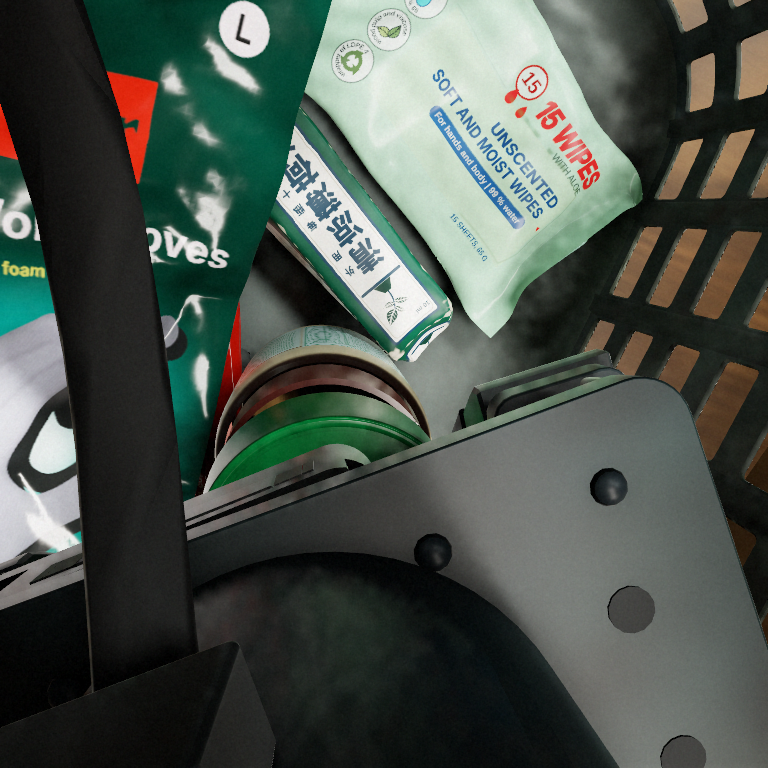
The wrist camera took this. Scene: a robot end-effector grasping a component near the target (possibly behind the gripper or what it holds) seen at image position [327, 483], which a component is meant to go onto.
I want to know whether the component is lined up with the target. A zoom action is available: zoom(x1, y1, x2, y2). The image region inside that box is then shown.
zoom(80, 300, 500, 720)
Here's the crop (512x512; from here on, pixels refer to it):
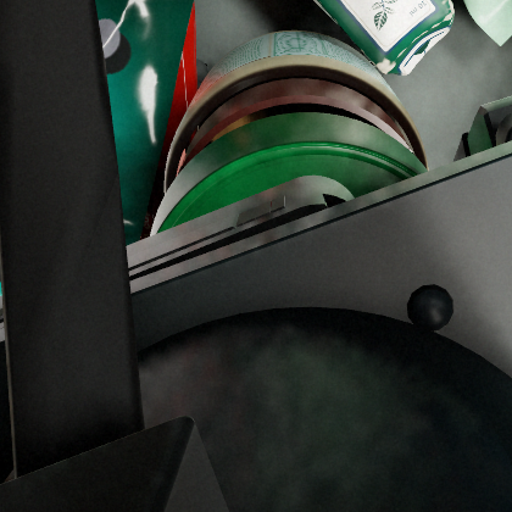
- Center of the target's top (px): x=302, y=223
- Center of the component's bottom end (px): x=304, y=258
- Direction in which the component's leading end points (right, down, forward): [-0.15, -0.24, 0.96]
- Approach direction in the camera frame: [-0.12, -0.23, 0.97]
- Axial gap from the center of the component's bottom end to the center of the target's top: 3.8 mm
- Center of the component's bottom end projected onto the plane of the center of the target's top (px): x=304, y=251
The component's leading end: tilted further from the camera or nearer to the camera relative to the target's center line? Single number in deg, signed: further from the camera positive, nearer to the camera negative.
-1
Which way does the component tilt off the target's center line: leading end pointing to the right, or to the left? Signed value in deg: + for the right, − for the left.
-2
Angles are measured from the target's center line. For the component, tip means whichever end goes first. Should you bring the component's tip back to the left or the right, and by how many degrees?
The right, 2°
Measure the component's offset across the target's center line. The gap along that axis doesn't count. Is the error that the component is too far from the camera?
Yes
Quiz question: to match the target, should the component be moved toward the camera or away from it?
Toward it
